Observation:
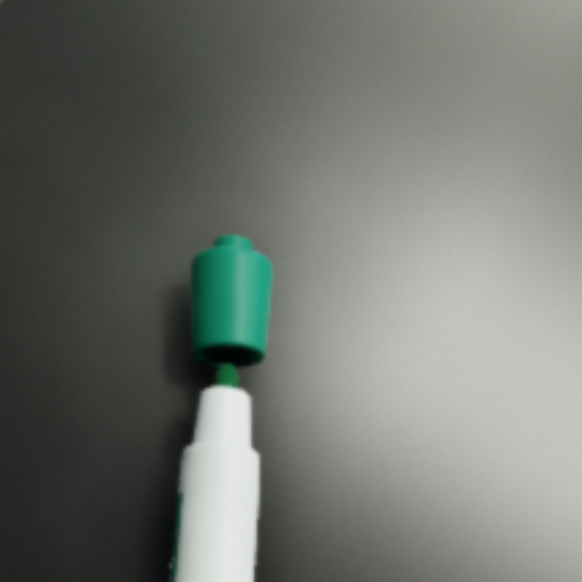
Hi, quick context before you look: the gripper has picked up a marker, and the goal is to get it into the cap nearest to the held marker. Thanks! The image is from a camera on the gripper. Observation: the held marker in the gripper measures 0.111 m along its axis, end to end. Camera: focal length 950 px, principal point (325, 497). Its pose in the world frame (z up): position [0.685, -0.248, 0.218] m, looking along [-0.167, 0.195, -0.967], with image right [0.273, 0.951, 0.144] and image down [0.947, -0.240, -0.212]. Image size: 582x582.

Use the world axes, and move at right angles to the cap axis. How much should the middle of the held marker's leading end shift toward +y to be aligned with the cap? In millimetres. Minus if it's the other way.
+0.2
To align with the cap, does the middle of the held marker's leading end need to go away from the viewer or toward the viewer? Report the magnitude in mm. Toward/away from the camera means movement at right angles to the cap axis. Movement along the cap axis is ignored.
away, 0.2 mm
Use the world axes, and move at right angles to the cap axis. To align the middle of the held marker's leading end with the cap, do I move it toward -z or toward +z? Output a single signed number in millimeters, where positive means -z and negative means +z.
+0.2
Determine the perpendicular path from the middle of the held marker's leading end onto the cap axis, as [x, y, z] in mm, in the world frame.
[0.1, 0.2, -0.2]
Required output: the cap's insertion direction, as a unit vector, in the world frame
[-0.95, 0.31, 0.01]
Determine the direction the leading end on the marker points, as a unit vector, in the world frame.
[-0.95, 0.32, -0.01]
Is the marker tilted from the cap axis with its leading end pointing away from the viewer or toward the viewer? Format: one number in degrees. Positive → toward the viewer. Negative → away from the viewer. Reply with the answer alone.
-1
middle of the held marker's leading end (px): (227, 365)
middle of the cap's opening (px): (229, 356)
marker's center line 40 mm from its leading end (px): (215, 536)
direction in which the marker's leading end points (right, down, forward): [0.04, -0.97, 0.23]
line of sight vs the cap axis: 70°
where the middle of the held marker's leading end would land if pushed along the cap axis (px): (228, 355)
